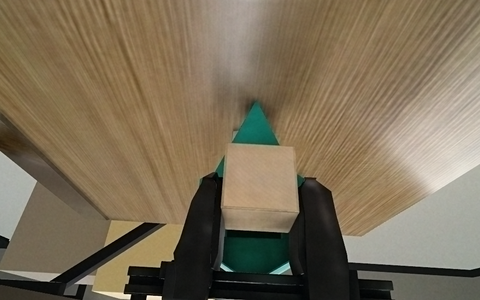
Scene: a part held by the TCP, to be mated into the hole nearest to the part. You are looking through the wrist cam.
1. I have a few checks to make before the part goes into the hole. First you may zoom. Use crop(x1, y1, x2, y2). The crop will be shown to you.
crop(180, 140, 320, 280)
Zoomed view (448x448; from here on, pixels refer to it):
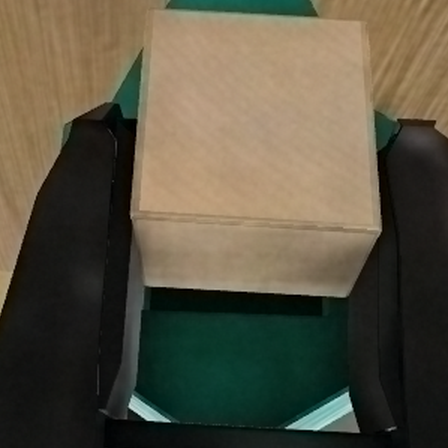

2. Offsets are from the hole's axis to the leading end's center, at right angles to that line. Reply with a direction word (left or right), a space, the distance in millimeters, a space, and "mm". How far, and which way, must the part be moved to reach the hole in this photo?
left 2.4 mm

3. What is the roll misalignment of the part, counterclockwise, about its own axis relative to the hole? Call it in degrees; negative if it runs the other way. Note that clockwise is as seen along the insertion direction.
-0.1

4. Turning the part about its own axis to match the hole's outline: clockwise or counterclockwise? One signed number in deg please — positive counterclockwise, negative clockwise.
0.1

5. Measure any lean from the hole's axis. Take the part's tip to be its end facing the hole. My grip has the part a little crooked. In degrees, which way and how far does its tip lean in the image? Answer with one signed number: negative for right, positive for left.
4.2°

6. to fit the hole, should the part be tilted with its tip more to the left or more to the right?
right

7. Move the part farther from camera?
Yes

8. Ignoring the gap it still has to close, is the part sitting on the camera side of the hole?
Yes
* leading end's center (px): (247, 197)
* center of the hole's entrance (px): (234, 224)
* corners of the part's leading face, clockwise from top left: (154, 107), (343, 117), (350, 299), (139, 287)
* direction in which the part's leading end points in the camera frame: [-0.01, 0.52, 0.85]
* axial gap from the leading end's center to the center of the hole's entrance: 19.0 mm
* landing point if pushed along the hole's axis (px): (248, 238)
